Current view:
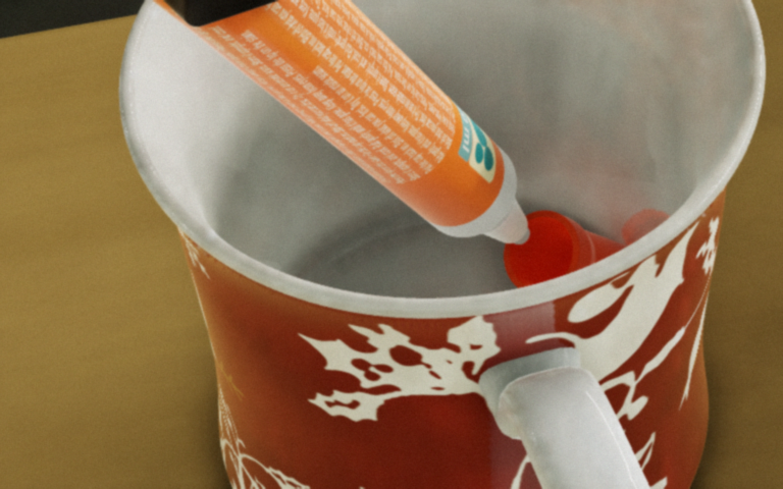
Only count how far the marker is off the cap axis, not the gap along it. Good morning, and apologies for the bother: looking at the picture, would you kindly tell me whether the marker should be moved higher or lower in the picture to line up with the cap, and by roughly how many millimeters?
Lower, by 1.9 mm

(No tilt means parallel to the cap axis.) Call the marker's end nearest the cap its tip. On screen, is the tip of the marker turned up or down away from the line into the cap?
down

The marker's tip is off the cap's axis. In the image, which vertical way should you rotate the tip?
Up

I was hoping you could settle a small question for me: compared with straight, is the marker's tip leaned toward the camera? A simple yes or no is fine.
No

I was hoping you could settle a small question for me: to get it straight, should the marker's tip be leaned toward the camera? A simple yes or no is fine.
Yes

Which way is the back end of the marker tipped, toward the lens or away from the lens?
Toward the lens

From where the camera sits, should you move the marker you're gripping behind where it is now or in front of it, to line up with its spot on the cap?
In front
